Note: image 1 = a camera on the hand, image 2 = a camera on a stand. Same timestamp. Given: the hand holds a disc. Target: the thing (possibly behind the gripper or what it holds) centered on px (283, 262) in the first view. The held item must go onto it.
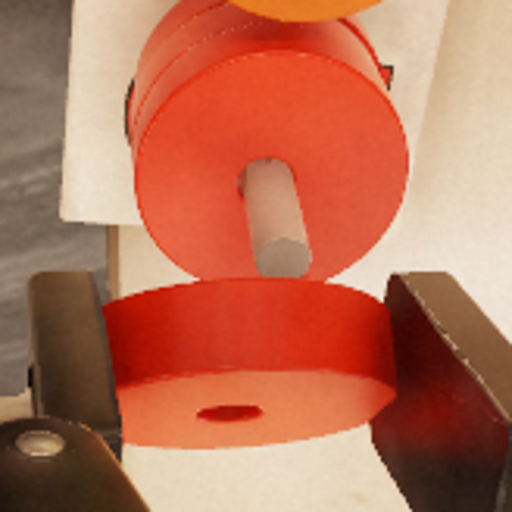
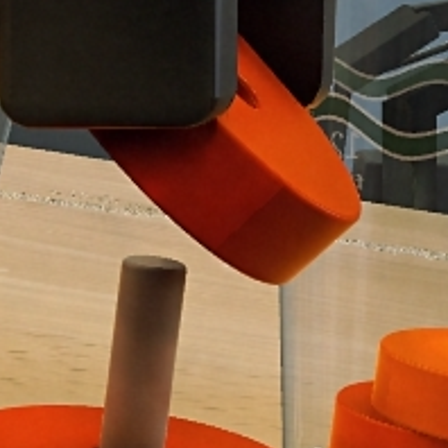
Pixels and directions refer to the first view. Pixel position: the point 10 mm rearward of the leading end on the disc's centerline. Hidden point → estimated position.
(233, 412)
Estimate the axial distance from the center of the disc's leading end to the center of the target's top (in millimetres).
13.0 mm
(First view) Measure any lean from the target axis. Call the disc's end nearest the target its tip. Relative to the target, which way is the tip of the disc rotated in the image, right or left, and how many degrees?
Right, 5 degrees
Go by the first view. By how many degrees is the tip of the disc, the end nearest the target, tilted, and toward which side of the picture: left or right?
5° to the right
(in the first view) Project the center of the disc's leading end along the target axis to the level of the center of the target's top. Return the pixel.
(220, 271)
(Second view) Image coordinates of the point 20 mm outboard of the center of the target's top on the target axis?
(178, 70)
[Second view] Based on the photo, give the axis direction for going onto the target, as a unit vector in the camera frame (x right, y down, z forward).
[-0.11, 0.97, 0.20]
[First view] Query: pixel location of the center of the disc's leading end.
(227, 328)
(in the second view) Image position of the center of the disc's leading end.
(162, 148)
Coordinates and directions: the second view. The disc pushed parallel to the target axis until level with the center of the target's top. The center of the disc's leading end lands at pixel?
(146, 275)
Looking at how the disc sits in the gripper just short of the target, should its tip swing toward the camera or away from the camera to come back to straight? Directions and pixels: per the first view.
Its tip should swing 39° away from the camera.
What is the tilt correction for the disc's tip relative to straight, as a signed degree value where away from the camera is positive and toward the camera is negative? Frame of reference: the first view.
+39°
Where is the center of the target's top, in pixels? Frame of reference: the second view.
(155, 261)
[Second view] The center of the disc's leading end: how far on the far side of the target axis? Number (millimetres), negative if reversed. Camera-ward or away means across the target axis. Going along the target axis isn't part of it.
-7.8
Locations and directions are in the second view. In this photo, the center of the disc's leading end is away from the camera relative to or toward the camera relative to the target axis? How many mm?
Toward, 7.8 mm
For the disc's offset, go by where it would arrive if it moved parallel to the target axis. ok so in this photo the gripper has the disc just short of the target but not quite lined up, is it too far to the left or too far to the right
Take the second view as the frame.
too far to the left
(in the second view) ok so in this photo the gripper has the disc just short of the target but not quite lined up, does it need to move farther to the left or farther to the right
farther to the right
